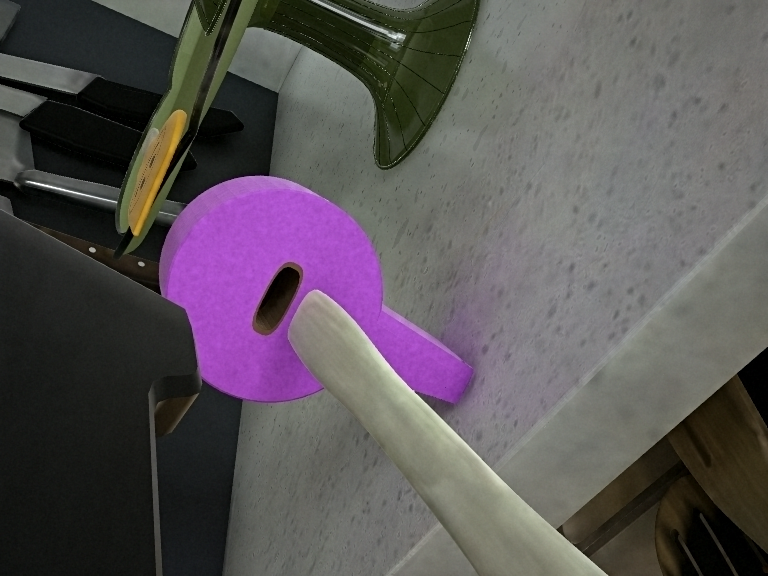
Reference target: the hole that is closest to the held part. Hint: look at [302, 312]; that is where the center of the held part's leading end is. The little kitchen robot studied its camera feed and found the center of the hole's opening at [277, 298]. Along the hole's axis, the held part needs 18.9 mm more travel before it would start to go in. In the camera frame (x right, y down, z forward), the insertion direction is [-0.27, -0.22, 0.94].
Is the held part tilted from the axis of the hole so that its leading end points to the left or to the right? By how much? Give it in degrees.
3° left
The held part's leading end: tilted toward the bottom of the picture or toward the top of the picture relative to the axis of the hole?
up
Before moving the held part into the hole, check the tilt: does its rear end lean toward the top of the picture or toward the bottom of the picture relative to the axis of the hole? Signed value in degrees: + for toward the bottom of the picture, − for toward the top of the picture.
+3
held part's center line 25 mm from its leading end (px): [323, 337]
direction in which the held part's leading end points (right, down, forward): [-0.33, -0.27, 0.91]
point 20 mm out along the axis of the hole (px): [288, 313]
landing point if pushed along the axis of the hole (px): [291, 298]
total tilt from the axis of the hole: 4°
